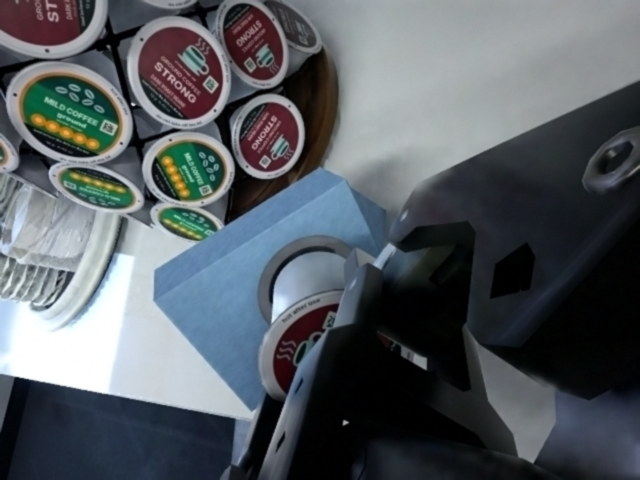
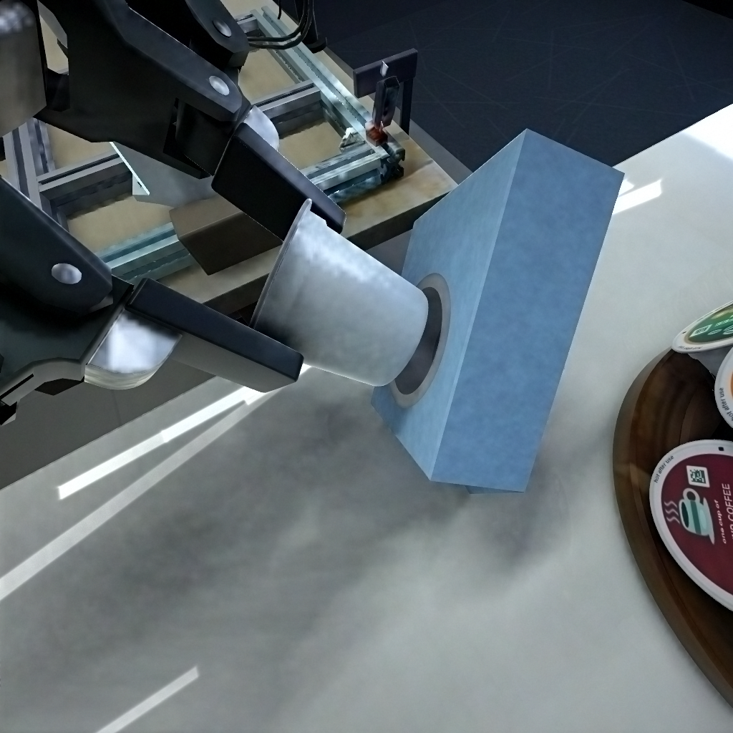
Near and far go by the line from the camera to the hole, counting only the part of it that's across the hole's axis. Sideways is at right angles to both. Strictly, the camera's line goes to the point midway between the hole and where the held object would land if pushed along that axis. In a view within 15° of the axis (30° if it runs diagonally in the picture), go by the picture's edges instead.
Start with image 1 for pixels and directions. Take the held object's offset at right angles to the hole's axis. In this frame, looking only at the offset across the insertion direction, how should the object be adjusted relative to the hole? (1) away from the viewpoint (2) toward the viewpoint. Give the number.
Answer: 1

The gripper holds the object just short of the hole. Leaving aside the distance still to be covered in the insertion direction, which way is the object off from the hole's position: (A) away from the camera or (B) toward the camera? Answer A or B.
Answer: B

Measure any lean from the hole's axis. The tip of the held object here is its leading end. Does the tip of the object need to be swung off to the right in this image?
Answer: No.

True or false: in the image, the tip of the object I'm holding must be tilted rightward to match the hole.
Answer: False

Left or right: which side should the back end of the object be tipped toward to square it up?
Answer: Right
